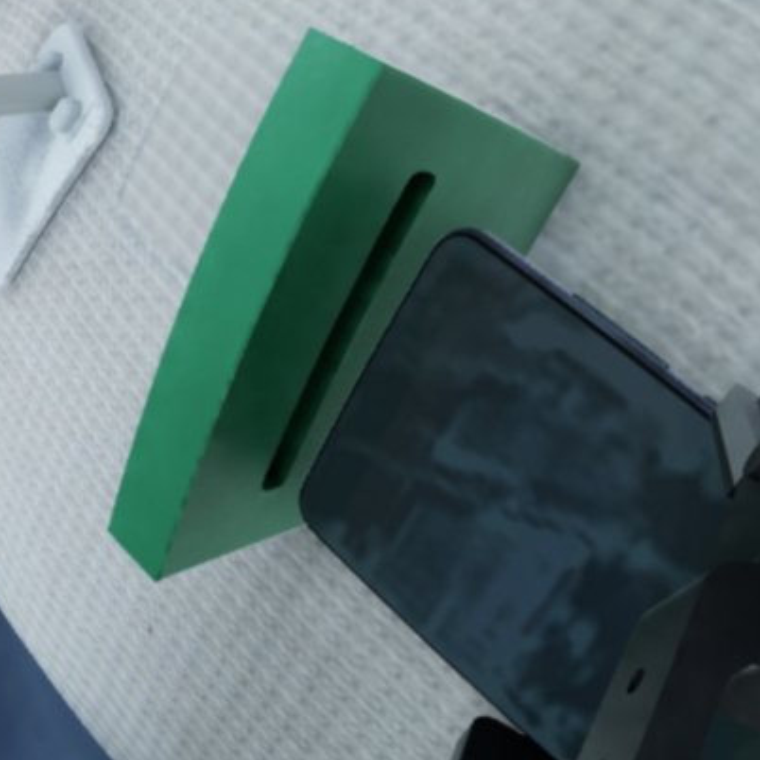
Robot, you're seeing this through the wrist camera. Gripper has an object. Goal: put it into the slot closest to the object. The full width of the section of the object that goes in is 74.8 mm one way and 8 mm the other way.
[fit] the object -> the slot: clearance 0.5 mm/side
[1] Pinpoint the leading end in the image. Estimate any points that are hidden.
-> [367, 368]
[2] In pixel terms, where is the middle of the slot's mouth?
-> [339, 340]
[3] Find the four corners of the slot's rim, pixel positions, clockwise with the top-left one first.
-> [414, 168], [438, 176], [283, 485], [257, 493]
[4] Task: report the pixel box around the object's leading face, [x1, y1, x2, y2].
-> [295, 227, 453, 492]
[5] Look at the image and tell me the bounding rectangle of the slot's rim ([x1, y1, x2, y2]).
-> [257, 168, 438, 493]
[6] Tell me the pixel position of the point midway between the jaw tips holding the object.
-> [631, 603]
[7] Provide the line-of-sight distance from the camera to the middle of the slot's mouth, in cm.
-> 16.5 cm
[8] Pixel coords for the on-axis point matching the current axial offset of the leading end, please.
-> [358, 355]
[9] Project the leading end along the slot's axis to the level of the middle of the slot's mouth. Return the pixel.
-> [349, 354]
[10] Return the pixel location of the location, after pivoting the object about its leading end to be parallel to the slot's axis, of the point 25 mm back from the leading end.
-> [458, 438]
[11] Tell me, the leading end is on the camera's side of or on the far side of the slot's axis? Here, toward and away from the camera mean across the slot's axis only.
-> far side
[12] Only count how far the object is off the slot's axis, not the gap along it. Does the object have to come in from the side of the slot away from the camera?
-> Yes
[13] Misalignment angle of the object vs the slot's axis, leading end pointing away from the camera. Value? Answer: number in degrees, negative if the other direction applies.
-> 2
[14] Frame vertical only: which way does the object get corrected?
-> Toward the top
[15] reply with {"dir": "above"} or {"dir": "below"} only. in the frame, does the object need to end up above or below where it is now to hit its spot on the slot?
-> {"dir": "above"}
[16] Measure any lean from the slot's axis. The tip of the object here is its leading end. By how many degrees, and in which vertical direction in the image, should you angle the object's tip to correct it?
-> 3° down
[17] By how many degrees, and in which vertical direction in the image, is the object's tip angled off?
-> 3° up
